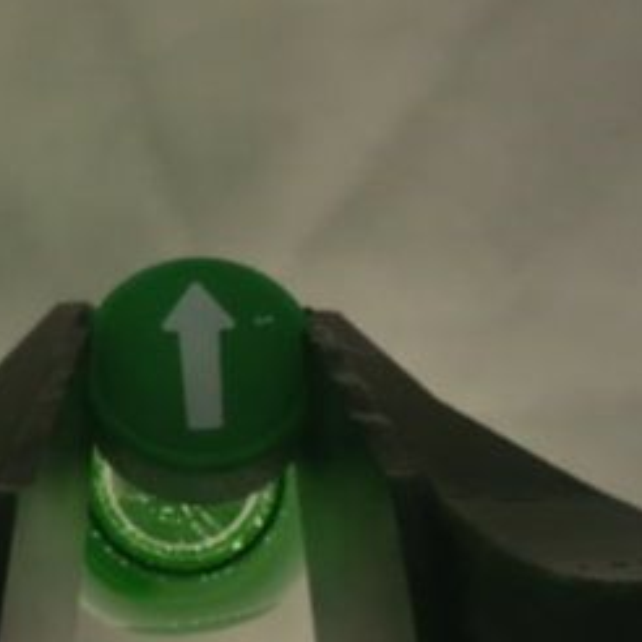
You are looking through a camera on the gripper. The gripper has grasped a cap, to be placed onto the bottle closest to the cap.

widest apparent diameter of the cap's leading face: 229 px
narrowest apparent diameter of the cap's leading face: 206 px
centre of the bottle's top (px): [182, 468]

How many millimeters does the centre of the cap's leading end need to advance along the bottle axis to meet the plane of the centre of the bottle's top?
Can't tell exactly from nearly end-on: about 1 to 17 mm. A side view would settle it.
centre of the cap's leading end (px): [197, 398]

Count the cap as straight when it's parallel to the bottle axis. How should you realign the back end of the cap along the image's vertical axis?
Tilt it down
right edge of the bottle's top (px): [274, 467]
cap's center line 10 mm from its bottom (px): [199, 364]
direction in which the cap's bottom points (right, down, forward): [0.04, 0.46, 0.89]
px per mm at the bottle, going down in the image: 7.3

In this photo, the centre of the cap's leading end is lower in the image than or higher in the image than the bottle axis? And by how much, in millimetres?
higher, 9 mm

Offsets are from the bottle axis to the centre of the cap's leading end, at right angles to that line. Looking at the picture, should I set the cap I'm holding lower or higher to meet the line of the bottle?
lower
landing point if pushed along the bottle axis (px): [196, 405]
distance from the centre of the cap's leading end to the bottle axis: 9 mm
